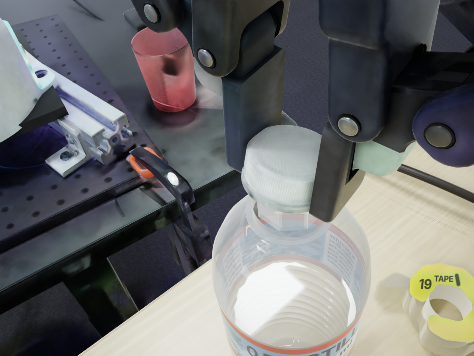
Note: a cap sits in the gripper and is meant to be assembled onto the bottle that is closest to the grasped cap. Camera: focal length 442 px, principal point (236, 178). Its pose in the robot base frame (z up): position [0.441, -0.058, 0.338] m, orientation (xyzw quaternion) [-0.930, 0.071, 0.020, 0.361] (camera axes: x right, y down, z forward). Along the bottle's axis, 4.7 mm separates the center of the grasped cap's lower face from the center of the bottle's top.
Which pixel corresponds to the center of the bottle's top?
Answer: (289, 187)

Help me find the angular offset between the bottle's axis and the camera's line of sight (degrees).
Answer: 41°

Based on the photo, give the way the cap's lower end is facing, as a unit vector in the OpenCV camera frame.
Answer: [-0.08, 0.74, 0.67]

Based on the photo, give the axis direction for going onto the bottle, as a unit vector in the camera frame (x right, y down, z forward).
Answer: [0.09, 0.67, 0.74]

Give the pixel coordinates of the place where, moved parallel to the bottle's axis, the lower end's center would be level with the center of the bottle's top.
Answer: (286, 190)

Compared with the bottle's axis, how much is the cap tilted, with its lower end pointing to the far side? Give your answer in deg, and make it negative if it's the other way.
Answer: -7

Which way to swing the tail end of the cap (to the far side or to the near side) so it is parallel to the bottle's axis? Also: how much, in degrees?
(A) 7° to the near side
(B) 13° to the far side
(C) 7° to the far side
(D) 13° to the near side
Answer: A

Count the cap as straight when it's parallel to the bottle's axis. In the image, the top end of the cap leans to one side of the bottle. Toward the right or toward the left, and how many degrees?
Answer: Toward the right, 9°

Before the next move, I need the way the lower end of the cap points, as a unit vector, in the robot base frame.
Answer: [-0.17, -0.08, -0.98]

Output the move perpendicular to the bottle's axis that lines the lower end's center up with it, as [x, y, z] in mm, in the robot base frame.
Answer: [1.2, 1.1, 0.0]

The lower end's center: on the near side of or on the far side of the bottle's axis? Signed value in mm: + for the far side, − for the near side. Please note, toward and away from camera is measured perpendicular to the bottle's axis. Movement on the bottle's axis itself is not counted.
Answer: -1.4

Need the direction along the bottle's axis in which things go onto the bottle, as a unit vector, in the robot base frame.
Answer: [0.00, 0.00, -1.00]

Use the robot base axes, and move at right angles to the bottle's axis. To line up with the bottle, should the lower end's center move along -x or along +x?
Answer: +x
